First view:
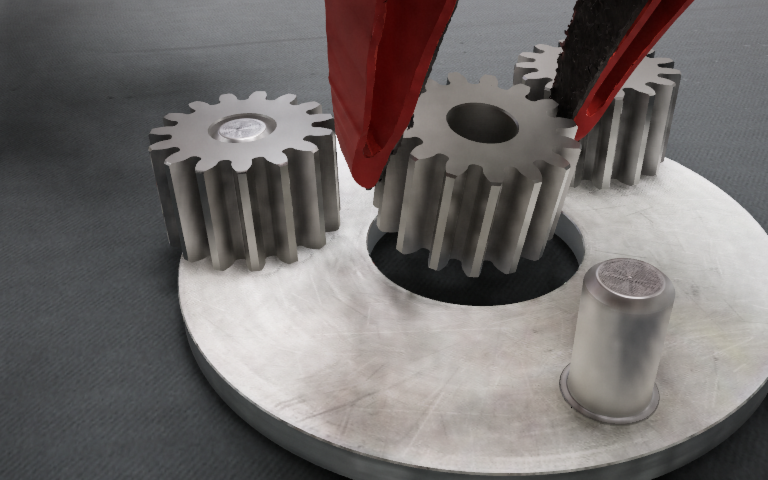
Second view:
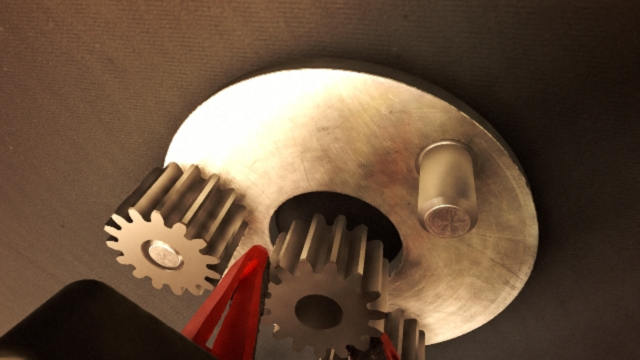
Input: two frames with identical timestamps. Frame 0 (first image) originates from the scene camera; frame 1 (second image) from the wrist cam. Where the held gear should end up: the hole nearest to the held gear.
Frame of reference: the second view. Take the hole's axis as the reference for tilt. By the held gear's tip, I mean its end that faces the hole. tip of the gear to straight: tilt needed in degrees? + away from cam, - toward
-10°
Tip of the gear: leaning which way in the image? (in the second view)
Left
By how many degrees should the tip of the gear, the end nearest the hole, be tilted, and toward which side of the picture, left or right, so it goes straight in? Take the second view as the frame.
2° to the right
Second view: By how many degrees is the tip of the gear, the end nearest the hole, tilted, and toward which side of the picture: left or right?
2° to the left
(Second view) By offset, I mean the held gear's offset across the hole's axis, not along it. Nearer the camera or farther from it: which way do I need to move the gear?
Nearer the camera.
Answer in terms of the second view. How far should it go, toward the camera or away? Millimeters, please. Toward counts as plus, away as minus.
+3.2 mm
